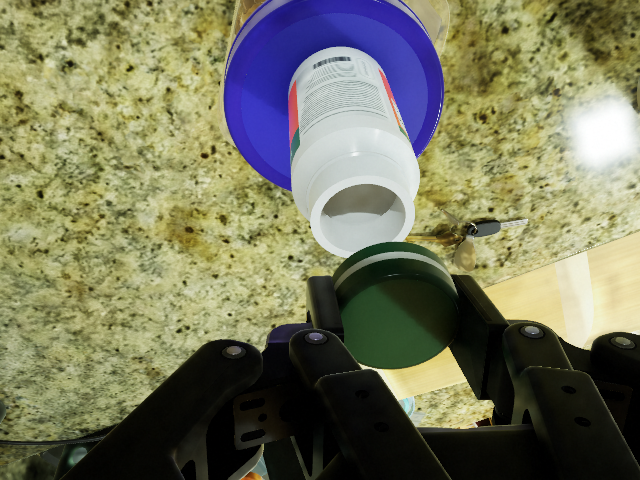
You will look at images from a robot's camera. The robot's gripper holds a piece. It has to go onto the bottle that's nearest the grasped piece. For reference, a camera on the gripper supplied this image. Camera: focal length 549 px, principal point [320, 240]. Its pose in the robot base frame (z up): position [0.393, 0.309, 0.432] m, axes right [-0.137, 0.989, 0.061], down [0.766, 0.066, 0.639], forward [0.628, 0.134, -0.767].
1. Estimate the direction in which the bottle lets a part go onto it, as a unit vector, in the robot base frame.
[0.00, 0.00, -1.00]

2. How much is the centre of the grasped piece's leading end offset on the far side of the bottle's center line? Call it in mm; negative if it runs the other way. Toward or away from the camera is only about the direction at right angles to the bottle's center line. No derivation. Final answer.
1.6

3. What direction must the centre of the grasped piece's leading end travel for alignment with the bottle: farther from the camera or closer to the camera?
Closer

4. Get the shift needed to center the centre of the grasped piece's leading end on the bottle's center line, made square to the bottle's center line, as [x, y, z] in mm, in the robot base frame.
[-0.2, -4.0, 0.0]

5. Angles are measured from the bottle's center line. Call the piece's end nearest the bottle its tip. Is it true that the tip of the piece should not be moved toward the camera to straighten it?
No

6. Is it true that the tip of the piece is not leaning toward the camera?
Yes

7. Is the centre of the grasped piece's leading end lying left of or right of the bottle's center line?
Right

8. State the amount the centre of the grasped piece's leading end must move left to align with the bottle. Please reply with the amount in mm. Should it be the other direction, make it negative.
3.7

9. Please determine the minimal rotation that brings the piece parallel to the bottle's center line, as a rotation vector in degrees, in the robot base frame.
[-2, 6, 0]

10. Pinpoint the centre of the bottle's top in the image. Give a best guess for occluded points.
[362, 219]

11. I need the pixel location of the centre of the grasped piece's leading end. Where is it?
[389, 292]

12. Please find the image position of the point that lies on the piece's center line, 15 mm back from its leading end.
[397, 325]

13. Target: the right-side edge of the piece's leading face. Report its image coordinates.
[451, 280]

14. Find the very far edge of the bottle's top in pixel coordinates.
[371, 258]

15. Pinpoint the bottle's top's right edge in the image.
[415, 208]

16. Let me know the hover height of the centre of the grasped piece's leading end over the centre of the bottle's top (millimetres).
36.1 mm

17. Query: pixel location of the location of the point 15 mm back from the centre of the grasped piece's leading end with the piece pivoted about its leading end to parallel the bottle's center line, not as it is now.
[397, 329]

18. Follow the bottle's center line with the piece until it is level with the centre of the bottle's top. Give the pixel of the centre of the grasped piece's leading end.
[373, 221]
